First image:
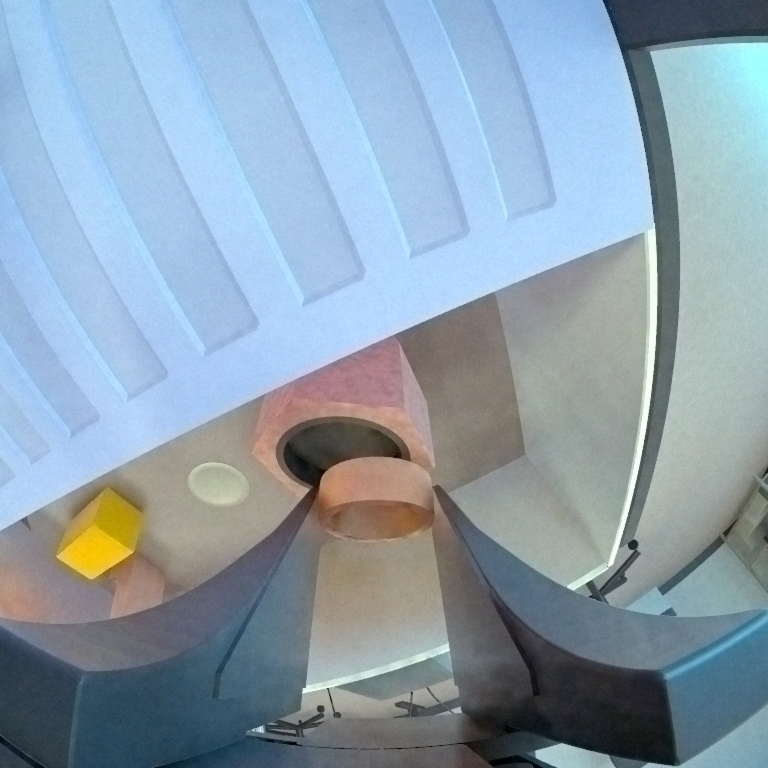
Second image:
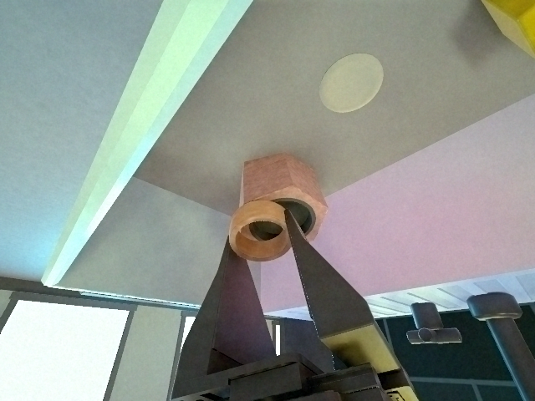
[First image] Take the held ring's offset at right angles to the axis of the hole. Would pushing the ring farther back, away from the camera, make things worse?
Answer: Yes

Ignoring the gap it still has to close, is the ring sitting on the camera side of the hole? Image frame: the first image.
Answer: No

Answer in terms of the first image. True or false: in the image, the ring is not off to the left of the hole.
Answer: True

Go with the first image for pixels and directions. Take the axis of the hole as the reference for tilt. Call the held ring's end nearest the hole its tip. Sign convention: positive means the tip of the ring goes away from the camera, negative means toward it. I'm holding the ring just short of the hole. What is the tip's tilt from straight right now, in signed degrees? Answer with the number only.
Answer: -5
